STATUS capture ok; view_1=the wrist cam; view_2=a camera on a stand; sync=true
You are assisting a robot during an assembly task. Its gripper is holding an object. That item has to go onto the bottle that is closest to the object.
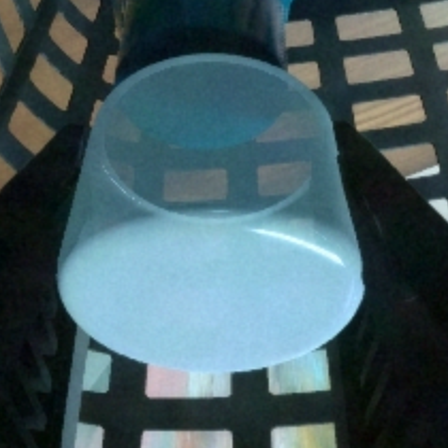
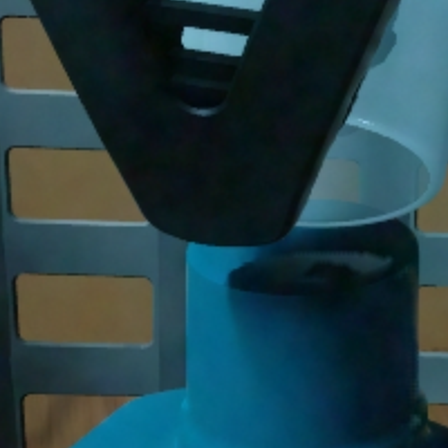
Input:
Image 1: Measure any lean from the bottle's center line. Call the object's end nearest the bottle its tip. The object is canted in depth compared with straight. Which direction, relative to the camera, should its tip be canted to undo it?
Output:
Toward the camera

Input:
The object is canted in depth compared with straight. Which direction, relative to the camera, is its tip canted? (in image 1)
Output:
Away from the camera

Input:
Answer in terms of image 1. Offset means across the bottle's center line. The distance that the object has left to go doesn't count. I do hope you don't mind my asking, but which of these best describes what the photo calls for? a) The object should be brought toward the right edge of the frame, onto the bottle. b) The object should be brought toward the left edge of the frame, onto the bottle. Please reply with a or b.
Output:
b

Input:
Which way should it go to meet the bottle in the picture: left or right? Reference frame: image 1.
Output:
Left
